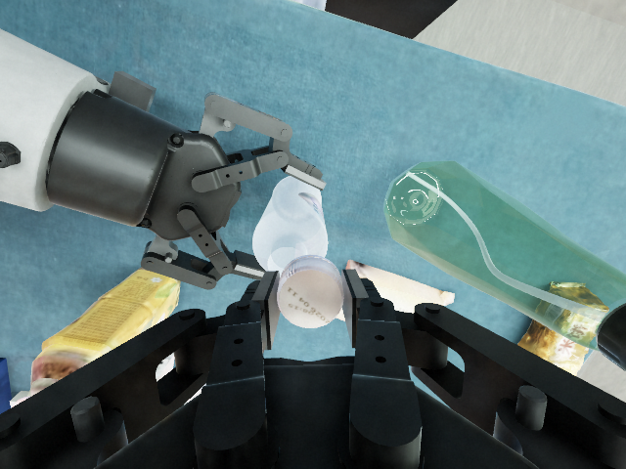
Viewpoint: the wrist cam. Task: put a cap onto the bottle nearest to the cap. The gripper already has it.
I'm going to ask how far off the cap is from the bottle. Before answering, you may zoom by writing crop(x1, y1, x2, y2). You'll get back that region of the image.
crop(240, 200, 380, 340)
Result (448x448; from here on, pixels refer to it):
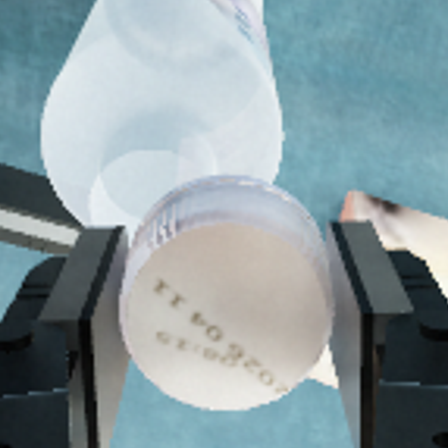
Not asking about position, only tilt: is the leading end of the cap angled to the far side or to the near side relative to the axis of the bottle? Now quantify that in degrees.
7 deg to the far side
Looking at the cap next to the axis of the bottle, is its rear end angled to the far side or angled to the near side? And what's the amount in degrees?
7 deg to the near side
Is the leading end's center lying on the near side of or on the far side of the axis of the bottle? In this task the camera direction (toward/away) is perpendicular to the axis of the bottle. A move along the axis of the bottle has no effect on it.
Near side
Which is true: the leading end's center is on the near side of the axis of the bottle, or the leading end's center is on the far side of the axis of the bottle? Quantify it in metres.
0.0049 m to the near side
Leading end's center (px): (227, 269)
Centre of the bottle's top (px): (152, 207)
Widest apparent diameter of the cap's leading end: 200 px
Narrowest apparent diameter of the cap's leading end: 187 px
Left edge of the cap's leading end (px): (127, 265)
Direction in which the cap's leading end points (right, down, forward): [-0.01, -0.21, 0.98]
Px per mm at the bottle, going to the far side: 4.6
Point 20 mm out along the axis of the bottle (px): (146, 255)
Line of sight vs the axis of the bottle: 25 deg
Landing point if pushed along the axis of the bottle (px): (224, 188)
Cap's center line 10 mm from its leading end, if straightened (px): (228, 301)
